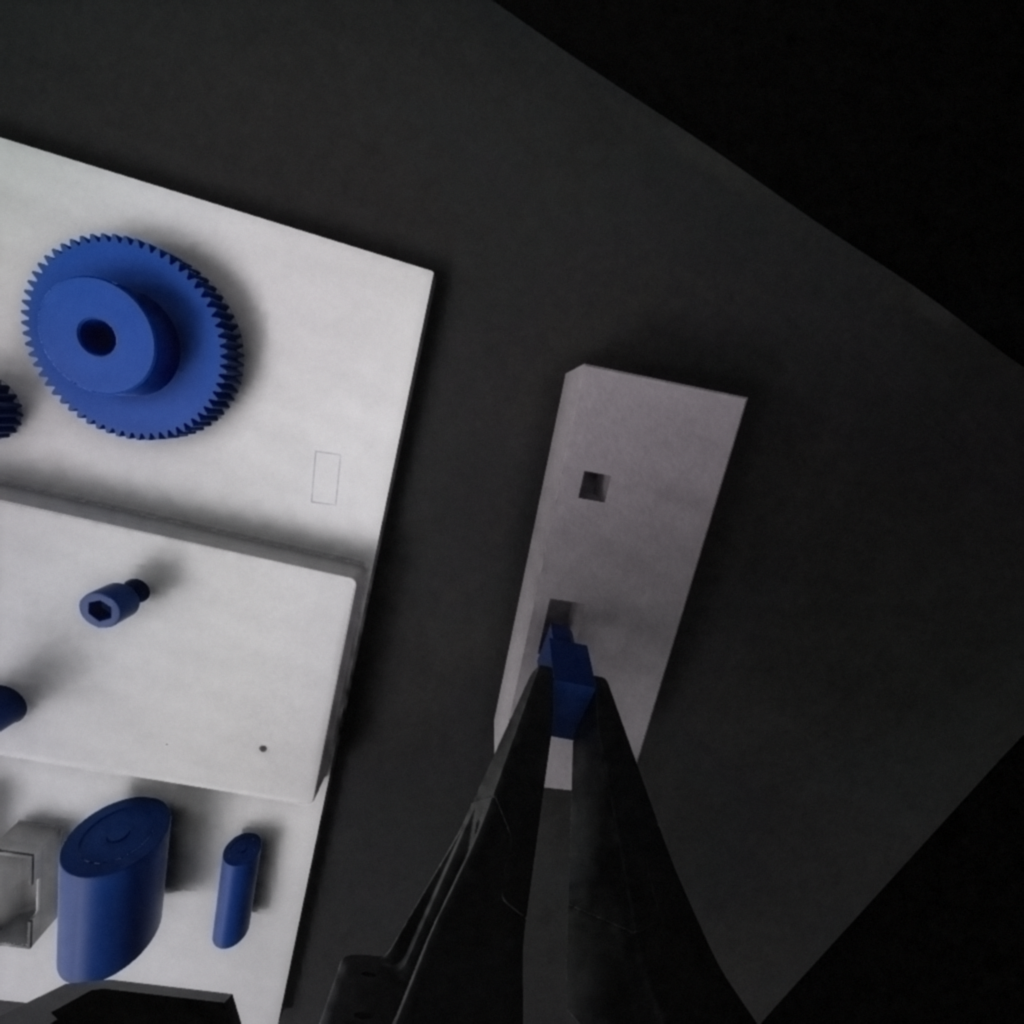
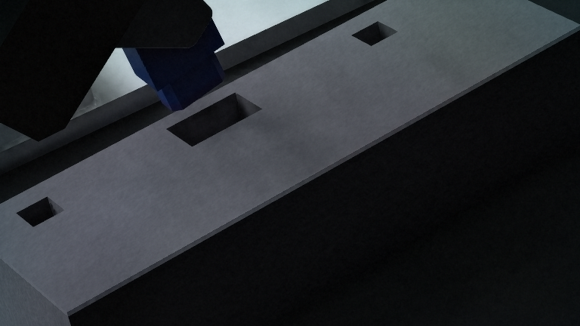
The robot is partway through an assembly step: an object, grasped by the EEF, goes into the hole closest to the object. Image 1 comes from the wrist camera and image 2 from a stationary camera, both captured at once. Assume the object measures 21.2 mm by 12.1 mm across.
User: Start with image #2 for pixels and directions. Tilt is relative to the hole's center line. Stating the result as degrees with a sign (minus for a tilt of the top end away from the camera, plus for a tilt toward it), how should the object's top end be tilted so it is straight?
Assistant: -4°

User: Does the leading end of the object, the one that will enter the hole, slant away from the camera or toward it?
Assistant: away

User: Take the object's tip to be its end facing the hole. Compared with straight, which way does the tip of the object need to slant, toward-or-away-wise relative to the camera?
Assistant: Toward the camera

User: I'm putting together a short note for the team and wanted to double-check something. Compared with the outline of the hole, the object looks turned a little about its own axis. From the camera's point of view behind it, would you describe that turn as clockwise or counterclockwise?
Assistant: Clockwise

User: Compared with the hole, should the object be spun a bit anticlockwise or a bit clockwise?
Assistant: anticlockwise

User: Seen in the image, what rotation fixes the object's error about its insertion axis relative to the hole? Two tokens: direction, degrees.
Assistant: anticlockwise 3

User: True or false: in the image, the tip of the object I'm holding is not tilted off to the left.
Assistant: True

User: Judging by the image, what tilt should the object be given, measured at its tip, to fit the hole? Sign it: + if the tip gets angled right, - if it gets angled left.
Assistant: -10°

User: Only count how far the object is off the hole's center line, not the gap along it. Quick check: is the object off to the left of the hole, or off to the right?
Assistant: It's off to the left.

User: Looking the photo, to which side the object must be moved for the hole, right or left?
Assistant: Right

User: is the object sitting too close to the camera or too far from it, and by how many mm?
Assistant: too far from the camera, 2.2 mm

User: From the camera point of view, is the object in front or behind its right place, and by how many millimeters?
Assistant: Behind, 2.2 mm
